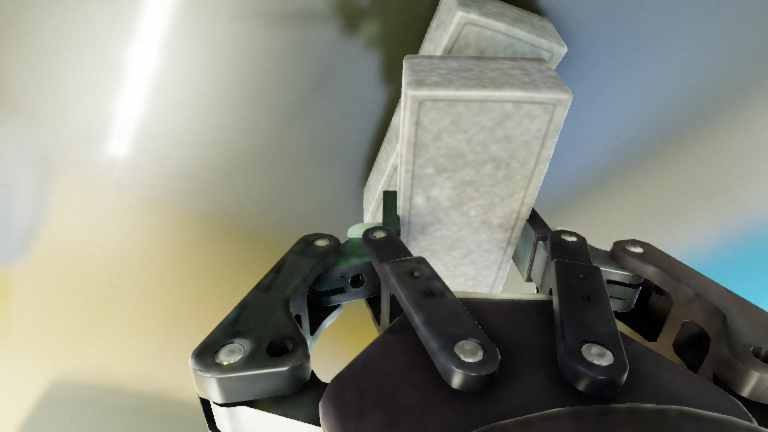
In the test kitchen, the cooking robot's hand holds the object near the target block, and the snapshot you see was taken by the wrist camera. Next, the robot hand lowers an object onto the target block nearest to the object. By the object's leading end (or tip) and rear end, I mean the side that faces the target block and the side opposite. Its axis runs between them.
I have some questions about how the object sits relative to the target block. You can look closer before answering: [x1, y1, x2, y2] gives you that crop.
[260, 0, 630, 370]
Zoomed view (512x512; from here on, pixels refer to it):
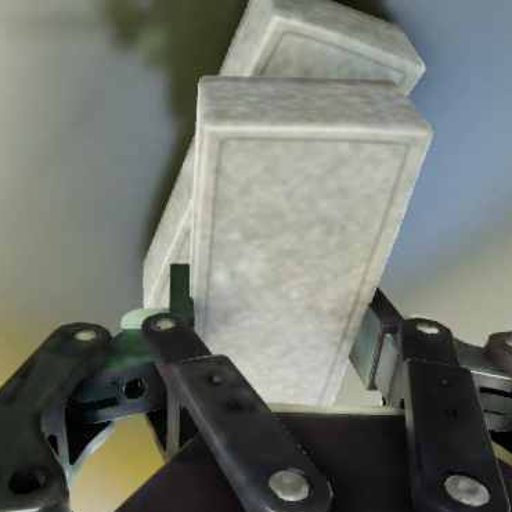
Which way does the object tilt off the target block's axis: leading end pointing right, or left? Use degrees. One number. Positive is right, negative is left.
0
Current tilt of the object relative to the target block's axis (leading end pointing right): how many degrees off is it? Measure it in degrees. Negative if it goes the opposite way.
0
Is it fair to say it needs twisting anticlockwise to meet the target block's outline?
No
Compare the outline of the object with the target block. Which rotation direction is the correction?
Clockwise
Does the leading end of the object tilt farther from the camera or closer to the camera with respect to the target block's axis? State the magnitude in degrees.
6 deg farther
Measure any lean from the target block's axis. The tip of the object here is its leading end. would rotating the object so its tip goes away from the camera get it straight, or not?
no
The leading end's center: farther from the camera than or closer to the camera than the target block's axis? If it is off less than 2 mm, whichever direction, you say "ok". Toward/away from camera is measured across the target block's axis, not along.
Farther
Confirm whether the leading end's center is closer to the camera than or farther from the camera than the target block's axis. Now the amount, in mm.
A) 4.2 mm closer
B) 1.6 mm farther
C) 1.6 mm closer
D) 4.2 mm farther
D
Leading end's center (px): (262, 269)
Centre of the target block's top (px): (256, 214)
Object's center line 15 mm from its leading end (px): (267, 300)
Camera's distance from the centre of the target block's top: 19.0 cm
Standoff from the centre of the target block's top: 22.5 mm
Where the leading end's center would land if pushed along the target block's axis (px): (254, 224)
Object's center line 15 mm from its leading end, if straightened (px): (268, 304)
